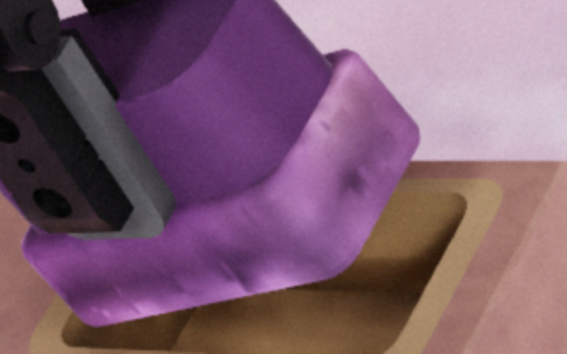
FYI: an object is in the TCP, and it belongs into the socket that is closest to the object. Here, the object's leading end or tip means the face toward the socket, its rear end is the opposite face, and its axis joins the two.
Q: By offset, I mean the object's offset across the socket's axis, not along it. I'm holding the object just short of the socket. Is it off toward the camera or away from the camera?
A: It's off toward the camera.

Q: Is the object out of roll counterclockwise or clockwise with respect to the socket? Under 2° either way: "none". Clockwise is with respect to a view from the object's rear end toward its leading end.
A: none

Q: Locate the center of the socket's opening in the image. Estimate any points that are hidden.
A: (260, 270)

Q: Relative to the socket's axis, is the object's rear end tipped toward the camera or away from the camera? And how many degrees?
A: Away, 10°

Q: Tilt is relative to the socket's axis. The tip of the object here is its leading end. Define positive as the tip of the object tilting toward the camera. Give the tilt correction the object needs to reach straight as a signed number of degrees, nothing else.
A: -10

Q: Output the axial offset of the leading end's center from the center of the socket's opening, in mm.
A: 9 mm

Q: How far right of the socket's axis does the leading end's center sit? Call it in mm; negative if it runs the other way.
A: 2

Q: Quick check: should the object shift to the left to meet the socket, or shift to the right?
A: It should shift to the left.

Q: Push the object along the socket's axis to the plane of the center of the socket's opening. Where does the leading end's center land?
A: (276, 271)

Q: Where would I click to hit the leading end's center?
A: (253, 233)

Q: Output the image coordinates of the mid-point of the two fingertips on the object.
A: (147, 120)

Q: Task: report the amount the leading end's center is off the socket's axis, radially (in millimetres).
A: 3 mm
